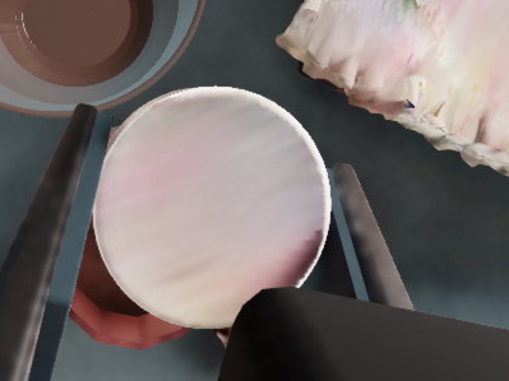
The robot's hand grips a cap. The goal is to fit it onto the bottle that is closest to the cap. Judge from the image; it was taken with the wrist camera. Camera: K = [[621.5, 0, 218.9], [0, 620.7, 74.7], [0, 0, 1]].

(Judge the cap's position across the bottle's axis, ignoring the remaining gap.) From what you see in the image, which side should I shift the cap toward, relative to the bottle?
The left
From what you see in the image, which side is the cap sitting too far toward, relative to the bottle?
The right
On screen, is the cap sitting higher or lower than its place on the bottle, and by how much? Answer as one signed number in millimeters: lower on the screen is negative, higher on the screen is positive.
+15.1 mm
